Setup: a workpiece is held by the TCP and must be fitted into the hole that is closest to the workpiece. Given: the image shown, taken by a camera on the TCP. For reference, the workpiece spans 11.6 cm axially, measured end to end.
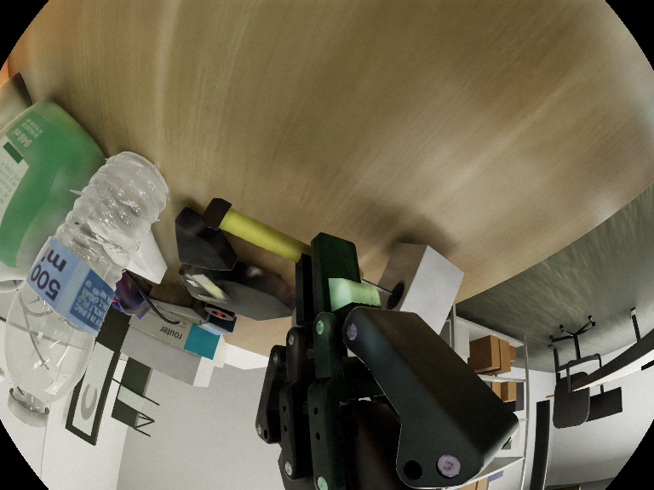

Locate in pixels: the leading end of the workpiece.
(393, 294)
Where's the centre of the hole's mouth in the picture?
(395, 296)
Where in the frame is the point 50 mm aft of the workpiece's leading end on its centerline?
(327, 265)
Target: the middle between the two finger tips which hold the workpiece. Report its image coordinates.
(324, 248)
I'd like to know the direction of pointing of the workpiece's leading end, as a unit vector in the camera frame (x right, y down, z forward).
[0.82, 0.41, 0.41]
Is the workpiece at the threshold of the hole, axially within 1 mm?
yes
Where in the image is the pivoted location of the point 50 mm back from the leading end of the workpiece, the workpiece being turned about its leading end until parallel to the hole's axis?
(327, 260)
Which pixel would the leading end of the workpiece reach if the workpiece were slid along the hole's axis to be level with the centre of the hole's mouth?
(393, 294)
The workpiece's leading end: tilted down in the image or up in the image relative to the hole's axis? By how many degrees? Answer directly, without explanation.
up, 2 degrees
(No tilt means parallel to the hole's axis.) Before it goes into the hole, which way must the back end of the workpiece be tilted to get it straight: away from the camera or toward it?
The back end must be tilted 3° away from the camera.
